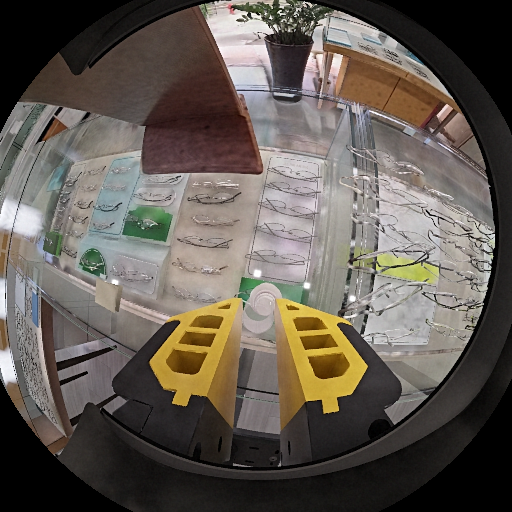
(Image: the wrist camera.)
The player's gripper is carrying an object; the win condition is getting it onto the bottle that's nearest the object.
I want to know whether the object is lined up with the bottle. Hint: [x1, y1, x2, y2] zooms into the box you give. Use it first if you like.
[210, 280, 310, 380]
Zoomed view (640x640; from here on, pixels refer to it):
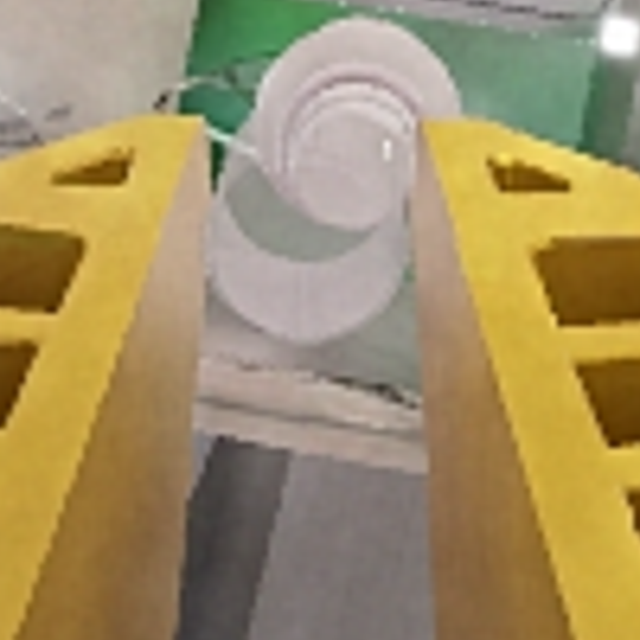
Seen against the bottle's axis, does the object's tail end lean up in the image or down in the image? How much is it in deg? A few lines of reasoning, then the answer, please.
Leading end at [308, 180]
20 mm back along its center line: [305, 235]
If it were straight, that would be at [291, 214]
The difference has a component of 21.3 px down in the image
At about 12.28 px/mm, that's 21.3 / 12.28 = 1.7 mm
Its tail end leans asin(1.7 / 20) = 5° that way, so its leading end points up in the image
So: down, 5 deg
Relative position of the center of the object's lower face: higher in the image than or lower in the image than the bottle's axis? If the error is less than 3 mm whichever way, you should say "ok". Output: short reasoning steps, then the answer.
Leading end at [308, 180], bottle at [352, 171]
Gap along the axis ≈ 7.4 mm
Pushed straight on, it lands at [312, 170]
Its miss has a component of 0.9 px up in the image
Scale that way ≈ 9.76 px/mm
Offset = 0.9 / 9.76 = 0.1 mm
So: ok
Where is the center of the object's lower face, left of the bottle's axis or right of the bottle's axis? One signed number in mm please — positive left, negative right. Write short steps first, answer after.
Leading end at [308, 180], bottle at [352, 171]
Gap along the axis ≈ 7.4 mm
Pushed straight on, it lands at [312, 170]
Its miss has a component of 39.3 px left
Scale that way ≈ 9.94 px/mm
Offset = 39.3 / 9.94 = 4.0 mm
So: 4.0
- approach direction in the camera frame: [0.08, 0.13, 0.99]
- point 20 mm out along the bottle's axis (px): [345, 201]
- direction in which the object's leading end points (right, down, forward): [0.02, 0.04, 1.00]
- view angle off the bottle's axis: 8 deg
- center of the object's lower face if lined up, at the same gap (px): [349, 181]
